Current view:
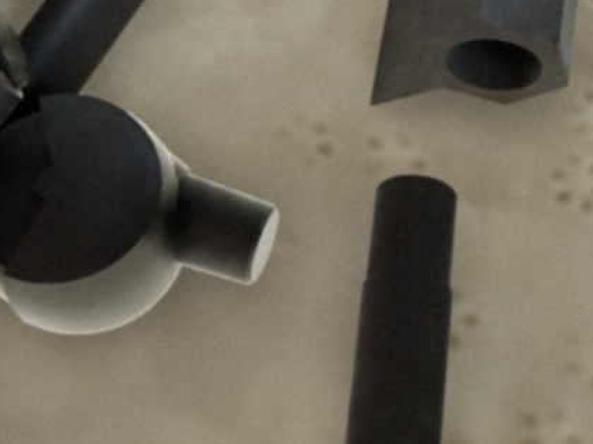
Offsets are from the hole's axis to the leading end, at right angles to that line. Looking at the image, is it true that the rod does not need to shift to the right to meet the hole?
No

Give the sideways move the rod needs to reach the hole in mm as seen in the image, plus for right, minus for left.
+9.2 mm

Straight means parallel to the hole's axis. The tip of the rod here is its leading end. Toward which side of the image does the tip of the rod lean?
Left

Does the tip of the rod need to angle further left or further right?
Further right
